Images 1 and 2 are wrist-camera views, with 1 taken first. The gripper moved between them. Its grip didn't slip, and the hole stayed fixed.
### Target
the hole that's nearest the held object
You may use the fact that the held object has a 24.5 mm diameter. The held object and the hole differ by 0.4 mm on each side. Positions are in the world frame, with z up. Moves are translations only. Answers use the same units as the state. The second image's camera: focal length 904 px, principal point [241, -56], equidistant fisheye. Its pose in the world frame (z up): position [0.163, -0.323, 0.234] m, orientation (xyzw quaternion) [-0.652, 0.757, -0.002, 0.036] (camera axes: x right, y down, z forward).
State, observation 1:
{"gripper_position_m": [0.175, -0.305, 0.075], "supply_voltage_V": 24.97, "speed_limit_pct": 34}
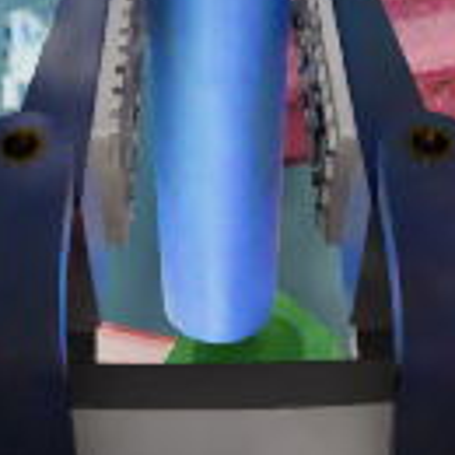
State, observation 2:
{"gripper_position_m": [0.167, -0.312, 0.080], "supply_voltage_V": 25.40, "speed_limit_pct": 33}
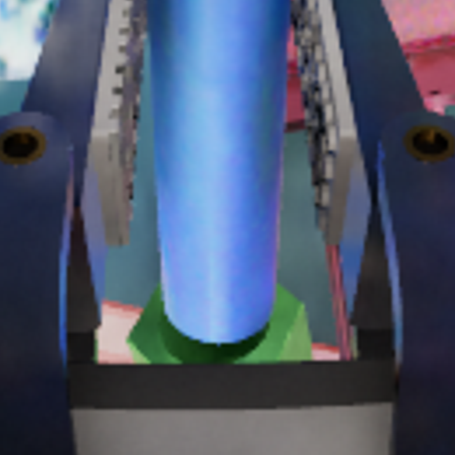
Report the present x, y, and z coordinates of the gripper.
[0.167, -0.312, 0.080]
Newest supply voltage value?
25.40 V
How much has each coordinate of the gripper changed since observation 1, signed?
[-0.008, -0.007, 0.005]
